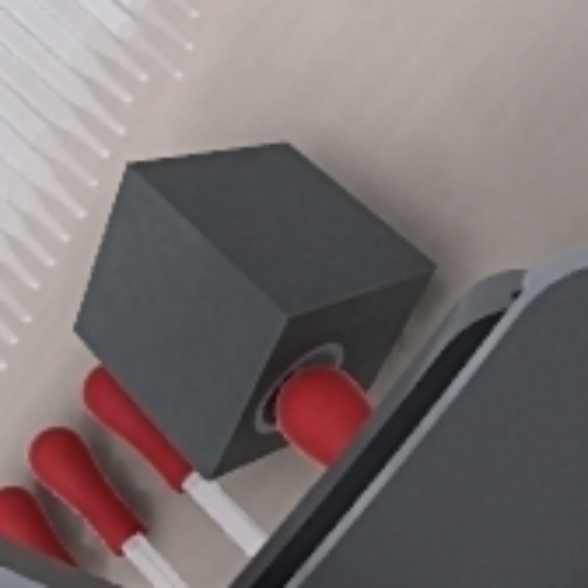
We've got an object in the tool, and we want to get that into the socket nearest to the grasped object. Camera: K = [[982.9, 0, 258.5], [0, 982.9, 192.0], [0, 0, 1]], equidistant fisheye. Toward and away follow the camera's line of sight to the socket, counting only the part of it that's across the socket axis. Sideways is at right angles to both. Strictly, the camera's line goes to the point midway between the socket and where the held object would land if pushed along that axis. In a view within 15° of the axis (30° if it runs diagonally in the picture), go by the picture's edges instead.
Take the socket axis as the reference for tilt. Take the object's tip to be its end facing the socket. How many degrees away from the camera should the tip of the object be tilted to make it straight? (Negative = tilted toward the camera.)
-6°
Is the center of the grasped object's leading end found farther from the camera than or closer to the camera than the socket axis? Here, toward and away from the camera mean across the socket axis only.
Closer
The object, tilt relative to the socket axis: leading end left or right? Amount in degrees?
1 degree right
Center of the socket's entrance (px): [300, 389]
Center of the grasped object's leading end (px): [292, 382]
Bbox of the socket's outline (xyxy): [262, 351, 336, 425]
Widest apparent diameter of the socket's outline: 99 px
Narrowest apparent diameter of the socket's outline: 36 px
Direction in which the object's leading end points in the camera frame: [-0.60, -0.53, 0.60]
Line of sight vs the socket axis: 69 degrees
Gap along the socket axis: 0.9 mm
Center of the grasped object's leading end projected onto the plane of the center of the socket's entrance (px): [289, 378]
